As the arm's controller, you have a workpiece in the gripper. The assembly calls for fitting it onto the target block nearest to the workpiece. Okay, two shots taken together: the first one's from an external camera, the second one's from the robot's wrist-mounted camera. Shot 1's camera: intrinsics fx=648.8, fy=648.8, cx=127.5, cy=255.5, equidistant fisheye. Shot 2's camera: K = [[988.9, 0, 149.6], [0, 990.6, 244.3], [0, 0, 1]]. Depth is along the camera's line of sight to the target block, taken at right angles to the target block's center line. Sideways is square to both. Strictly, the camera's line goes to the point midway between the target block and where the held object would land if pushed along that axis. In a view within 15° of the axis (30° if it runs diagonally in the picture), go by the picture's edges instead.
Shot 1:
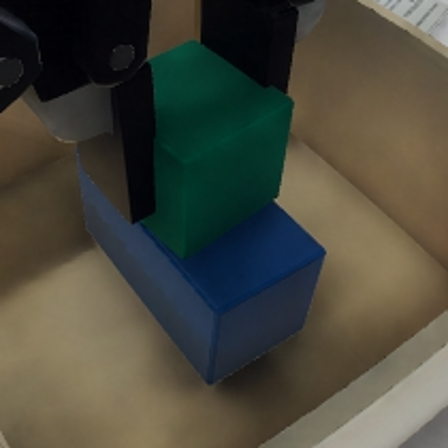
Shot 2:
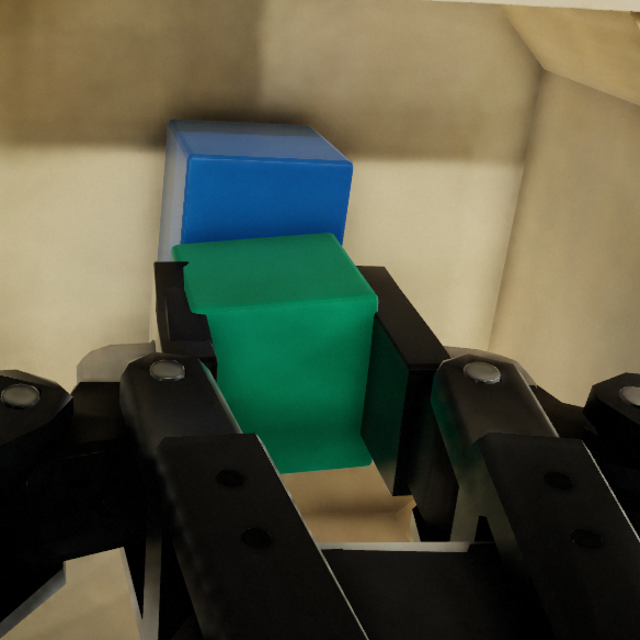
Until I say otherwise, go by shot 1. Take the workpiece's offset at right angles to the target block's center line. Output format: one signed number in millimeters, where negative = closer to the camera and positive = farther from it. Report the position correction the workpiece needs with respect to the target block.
-0.6
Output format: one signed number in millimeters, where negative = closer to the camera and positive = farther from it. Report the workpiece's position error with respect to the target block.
0.6
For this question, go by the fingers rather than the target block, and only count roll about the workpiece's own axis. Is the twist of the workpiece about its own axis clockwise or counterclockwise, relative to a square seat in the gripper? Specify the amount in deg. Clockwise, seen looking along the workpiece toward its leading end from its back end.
Counterclockwise, 5.1 degrees
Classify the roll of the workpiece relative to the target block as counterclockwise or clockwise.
Counterclockwise
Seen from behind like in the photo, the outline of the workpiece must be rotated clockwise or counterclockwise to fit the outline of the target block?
clockwise
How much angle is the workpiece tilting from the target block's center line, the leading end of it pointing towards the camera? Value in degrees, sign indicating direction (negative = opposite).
-0.4
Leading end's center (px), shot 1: (188, 189)
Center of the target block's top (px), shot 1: (192, 193)
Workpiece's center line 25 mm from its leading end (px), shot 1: (189, 102)
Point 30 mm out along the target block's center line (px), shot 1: (192, 86)
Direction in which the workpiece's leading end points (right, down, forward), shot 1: [0.06, 0.62, 0.78]
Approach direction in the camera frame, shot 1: [0.06, 0.63, 0.78]
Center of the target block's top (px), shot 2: (254, 319)
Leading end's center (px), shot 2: (254, 316)
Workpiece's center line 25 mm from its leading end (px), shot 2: (281, 382)
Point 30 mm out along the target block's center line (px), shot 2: (288, 400)
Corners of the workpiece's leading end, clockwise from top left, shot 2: (170, 244), (334, 231), (332, 383), (177, 396)
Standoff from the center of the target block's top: 0.7 mm
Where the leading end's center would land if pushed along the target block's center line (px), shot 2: (253, 314)
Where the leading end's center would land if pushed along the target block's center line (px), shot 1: (188, 191)
